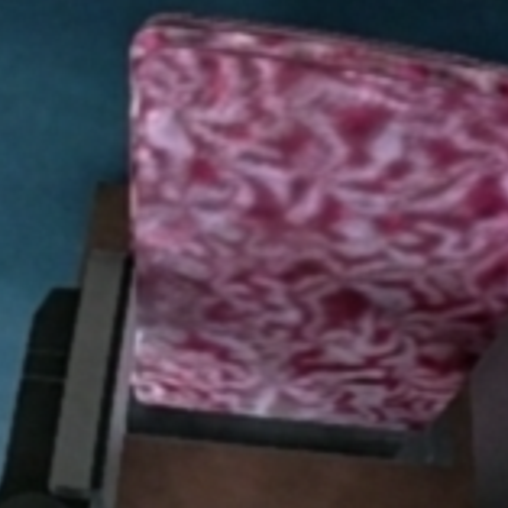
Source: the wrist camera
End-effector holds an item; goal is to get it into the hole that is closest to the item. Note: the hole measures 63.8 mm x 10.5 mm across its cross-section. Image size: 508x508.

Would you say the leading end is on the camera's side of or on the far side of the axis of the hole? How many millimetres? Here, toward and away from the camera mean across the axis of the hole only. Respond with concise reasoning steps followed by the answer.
Leading end at (284, 404), hole at (277, 423)
Gap along the axis ≈ 2.9 mm
Pushed straight in, it lands at (281, 411)
Its miss has a component of 13.1 px away from the camera
Scale that way ≈ 4.6 px/mm
Offset = 13.1 / 4.6 = 2.8 mm
Answer: far side, 2.8 mm
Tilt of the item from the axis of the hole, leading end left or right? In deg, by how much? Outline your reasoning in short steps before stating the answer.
Leading end at (284, 404)
50 mm back along its center line: (335, 256)
If it were straight, that would be at (340, 257)
The difference has a component of 4.6 px left
At about 7.05 px/mm, that's 4.6 / 7.05 = 0.7 mm
Its rear end leans asin(0.7 / 50) = 1° that way, so its leading end points right
Answer: right, 1 degree
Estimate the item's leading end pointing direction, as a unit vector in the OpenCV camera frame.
[-0.15, 0.40, 0.90]
